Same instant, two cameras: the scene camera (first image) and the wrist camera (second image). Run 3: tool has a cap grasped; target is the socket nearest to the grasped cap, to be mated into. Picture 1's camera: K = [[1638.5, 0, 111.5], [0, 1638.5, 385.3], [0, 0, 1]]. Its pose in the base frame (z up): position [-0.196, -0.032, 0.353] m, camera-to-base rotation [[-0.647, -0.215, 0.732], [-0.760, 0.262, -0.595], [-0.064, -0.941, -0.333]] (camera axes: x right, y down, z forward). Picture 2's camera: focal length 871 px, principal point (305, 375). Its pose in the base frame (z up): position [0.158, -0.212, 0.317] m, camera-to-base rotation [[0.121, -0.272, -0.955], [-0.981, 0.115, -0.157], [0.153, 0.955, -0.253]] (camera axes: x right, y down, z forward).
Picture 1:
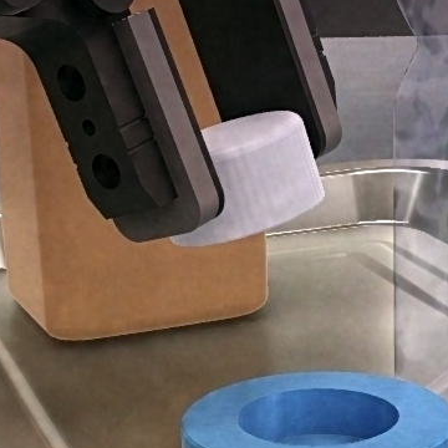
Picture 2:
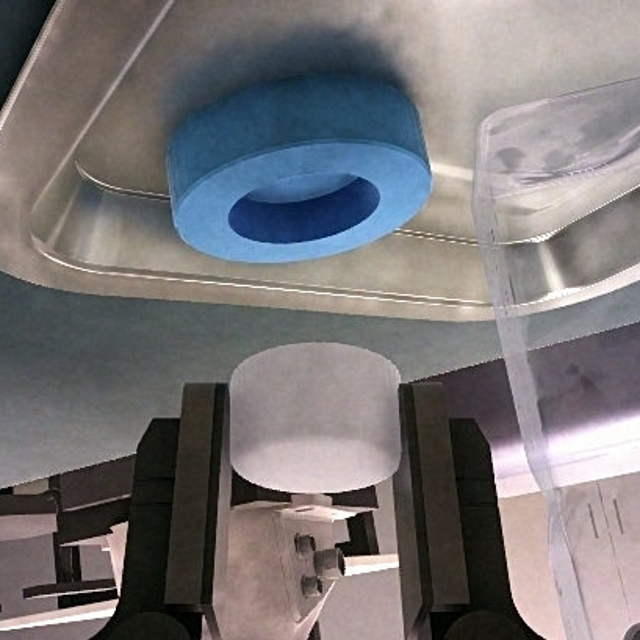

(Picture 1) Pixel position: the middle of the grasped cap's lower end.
(247, 217)

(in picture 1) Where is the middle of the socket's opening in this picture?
(317, 416)

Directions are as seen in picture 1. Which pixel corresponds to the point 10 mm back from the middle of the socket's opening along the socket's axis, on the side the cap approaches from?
(316, 365)

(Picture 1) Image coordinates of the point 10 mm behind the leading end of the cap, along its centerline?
(231, 166)

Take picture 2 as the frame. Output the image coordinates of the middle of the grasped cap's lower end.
(315, 381)

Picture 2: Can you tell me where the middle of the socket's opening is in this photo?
(304, 210)

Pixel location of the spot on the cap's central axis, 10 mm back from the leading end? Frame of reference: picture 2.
(316, 435)

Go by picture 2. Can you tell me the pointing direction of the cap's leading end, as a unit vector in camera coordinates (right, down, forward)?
[-0.01, -0.90, 0.44]

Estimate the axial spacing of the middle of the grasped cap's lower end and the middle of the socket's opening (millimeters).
37.7

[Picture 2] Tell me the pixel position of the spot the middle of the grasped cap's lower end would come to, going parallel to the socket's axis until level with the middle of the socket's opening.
(283, 185)

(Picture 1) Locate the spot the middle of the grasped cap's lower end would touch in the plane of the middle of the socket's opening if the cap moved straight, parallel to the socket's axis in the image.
(254, 410)

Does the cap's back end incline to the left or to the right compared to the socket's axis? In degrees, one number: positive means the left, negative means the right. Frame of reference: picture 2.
8

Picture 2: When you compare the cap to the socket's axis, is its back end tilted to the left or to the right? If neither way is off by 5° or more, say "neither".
left

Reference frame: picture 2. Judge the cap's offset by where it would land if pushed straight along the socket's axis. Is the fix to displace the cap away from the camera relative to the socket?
Yes

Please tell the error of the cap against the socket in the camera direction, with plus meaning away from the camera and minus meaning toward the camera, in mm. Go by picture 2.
-12.1 mm

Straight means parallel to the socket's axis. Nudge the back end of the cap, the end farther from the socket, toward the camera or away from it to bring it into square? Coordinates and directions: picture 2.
Away from it

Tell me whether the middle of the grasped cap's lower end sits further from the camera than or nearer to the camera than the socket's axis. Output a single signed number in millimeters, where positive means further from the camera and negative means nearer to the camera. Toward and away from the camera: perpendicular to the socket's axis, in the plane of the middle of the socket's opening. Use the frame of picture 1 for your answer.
4.2

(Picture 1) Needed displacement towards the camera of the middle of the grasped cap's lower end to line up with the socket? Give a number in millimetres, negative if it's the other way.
4.2
